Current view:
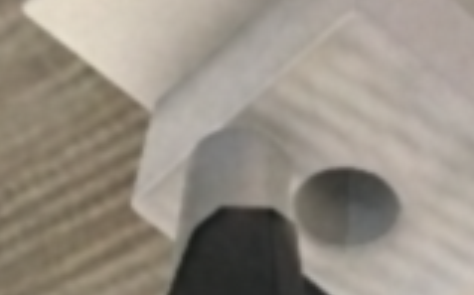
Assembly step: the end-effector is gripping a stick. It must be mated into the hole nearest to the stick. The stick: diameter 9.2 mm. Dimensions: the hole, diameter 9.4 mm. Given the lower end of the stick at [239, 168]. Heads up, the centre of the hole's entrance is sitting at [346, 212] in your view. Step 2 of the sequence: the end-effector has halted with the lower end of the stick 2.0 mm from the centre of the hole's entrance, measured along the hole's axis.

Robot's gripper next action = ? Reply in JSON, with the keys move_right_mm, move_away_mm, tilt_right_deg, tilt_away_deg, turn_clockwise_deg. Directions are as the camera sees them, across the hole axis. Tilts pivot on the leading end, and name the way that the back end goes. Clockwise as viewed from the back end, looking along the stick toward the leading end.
{"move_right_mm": 9.9, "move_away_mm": 5.4, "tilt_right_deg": -2, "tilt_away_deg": 3, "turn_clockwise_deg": 0}
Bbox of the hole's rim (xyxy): [292, 171, 399, 252]
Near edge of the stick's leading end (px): [242, 125]
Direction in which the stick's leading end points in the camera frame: [0.09, -0.51, 0.86]
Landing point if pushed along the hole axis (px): [241, 154]
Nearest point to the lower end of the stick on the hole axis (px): [345, 227]
